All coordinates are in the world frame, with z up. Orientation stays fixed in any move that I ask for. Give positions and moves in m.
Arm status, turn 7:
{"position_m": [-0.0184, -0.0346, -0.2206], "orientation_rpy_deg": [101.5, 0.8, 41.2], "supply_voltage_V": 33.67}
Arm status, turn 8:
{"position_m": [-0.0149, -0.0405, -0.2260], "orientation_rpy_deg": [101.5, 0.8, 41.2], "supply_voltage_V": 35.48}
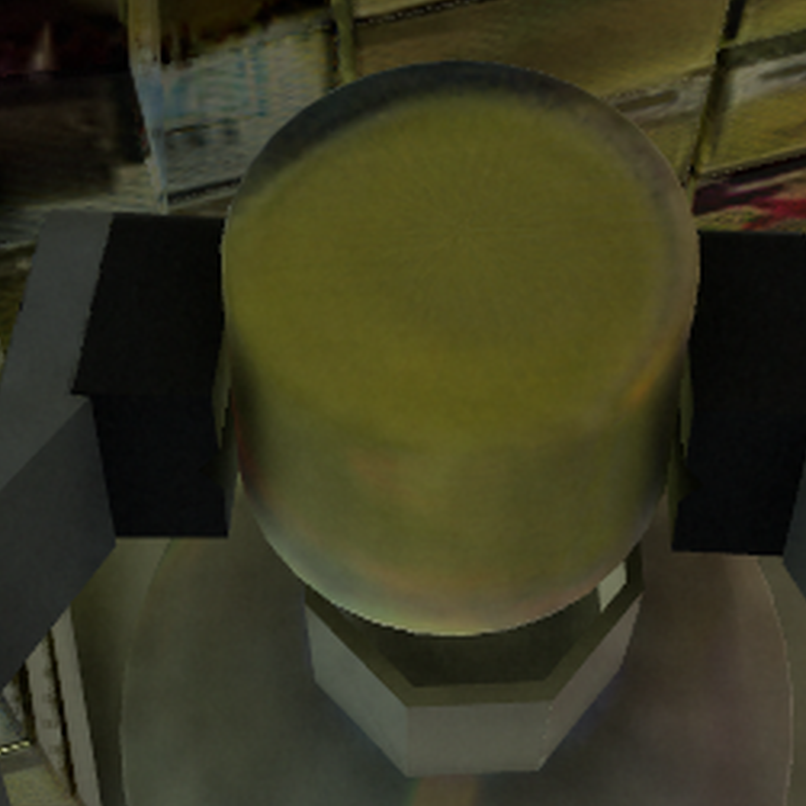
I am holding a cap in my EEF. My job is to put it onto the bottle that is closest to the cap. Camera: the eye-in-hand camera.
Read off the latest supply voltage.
35.48 V

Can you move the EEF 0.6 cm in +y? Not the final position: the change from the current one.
[0.0000, 0.0060, 0.0000]

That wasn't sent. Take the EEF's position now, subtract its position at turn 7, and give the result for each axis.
[0.0035, -0.0059, -0.0054]
